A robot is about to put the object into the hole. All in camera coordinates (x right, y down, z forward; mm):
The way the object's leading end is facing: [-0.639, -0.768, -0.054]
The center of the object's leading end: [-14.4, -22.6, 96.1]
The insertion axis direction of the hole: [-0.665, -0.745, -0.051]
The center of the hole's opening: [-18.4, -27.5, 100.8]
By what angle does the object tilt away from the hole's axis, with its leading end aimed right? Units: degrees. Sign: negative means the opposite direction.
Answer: 2
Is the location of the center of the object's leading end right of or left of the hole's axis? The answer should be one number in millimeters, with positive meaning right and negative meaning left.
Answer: -0.1
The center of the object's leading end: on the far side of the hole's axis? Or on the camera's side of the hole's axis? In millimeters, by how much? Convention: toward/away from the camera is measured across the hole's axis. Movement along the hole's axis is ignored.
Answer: camera's side, 5.1 mm
